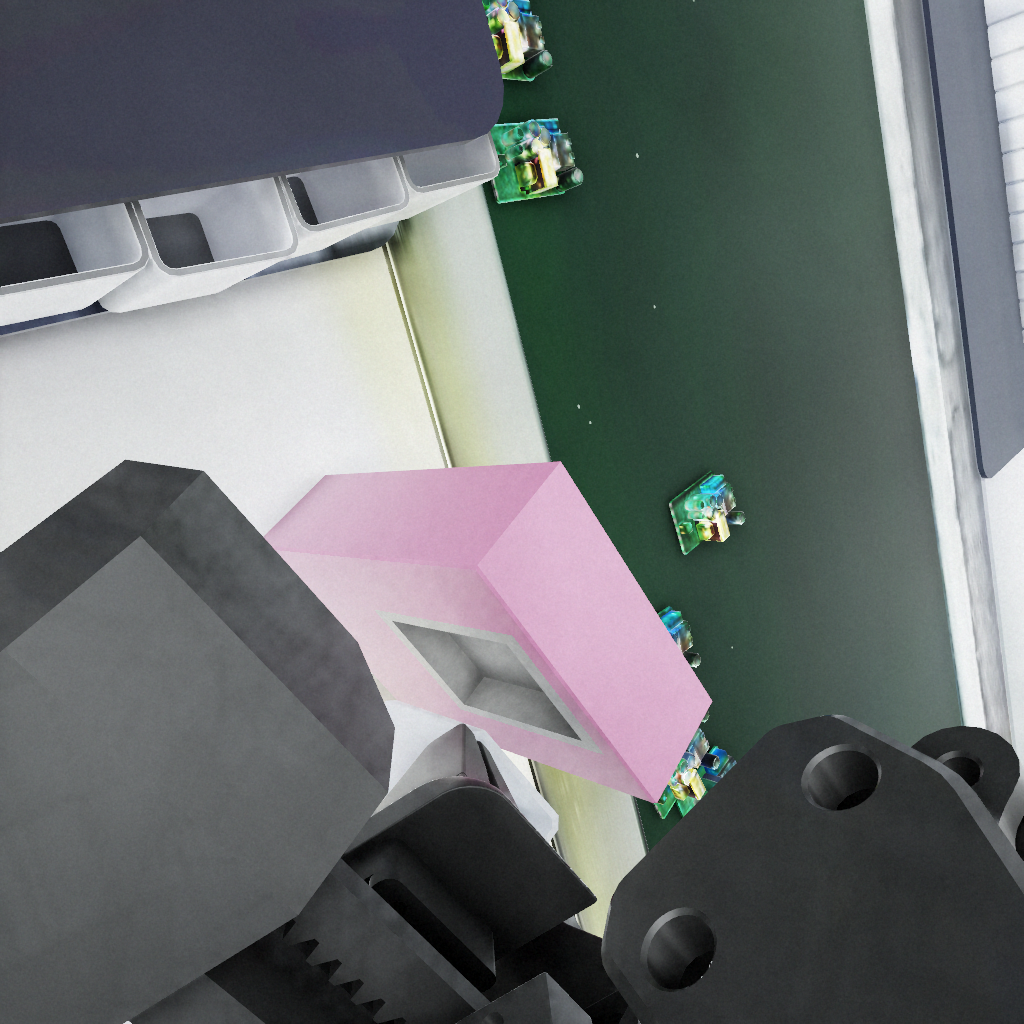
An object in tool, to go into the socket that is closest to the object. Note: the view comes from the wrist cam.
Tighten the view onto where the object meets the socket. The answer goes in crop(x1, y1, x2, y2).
crop(280, 480, 720, 920)
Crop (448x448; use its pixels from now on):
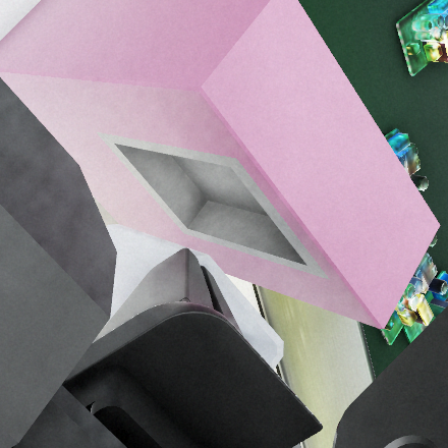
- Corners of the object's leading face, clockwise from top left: (115, 220), (205, 250), (287, 345), (188, 300)
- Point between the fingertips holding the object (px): (175, 270)

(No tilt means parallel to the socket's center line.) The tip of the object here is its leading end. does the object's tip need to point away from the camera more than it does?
yes

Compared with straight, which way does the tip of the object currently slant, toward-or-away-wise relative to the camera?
Toward the camera
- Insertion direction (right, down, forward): [0.55, -0.68, 0.48]
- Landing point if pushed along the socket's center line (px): (227, 233)
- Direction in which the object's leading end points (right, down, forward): [0.61, -0.65, 0.45]

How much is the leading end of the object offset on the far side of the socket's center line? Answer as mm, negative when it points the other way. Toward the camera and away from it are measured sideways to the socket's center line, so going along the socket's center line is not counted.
10.6

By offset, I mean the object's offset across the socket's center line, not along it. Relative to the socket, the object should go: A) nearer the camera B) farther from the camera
A

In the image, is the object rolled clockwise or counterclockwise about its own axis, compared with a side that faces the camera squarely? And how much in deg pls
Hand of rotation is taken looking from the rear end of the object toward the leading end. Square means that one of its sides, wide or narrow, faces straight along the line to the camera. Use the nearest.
31° clockwise

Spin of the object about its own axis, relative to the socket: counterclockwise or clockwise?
Counterclockwise

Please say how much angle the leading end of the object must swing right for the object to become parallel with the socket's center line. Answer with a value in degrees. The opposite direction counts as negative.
-4

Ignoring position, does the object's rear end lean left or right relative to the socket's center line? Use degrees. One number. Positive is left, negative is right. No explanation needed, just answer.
4
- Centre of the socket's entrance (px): (206, 201)
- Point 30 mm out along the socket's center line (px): (135, 299)
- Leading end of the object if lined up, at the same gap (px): (172, 248)
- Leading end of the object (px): (195, 278)
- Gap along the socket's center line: 14.8 mm
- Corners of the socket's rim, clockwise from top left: (113, 143), (230, 166), (307, 265), (187, 228)
